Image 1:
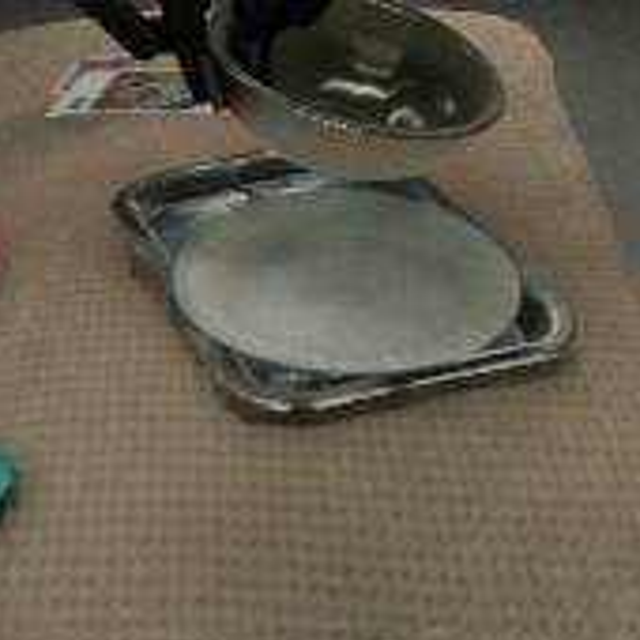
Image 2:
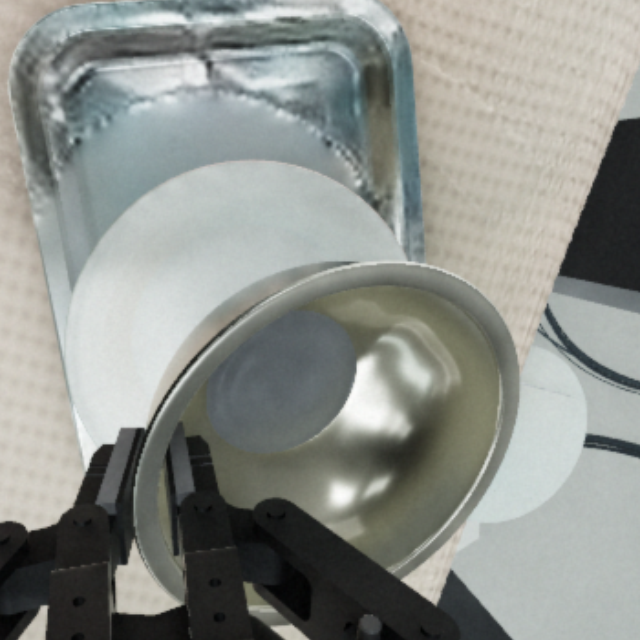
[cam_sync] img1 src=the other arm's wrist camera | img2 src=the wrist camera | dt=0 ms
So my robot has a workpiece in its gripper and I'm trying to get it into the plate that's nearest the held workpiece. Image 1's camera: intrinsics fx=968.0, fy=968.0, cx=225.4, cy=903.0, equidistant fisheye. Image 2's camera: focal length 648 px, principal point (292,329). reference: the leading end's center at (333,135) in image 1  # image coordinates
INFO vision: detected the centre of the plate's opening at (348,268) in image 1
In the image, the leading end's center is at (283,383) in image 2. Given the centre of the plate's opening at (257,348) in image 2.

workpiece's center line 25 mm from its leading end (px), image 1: (345,97)
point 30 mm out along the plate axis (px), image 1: (349,223)
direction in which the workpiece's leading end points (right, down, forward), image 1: [-0.15, 0.14, 0.98]
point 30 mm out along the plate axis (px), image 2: (270,364)
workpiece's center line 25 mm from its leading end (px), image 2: (310,418)
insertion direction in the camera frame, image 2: [-0.26, -0.21, 0.94]
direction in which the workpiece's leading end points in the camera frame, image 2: [-0.40, -0.42, 0.81]
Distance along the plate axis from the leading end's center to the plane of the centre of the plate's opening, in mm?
Unclear from this far: roughly 54 to 110 mm. A closer look would help.
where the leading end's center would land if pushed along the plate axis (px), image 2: (244,336)
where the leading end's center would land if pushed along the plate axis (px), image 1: (332,263)
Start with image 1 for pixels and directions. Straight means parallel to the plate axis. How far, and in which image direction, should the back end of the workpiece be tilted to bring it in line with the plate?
13° to the left
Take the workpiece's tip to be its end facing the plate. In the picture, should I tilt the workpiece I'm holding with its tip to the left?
No
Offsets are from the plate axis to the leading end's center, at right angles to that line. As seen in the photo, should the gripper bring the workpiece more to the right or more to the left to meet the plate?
It should bring it more to the right.
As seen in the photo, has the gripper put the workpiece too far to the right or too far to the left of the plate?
It has put it too far to the left.
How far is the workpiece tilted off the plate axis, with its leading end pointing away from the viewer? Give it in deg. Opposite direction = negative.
10
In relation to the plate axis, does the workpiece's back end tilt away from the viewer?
no
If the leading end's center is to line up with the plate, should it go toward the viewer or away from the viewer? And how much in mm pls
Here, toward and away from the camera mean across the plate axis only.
4.1 mm toward
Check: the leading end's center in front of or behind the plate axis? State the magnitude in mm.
4.1 mm behind
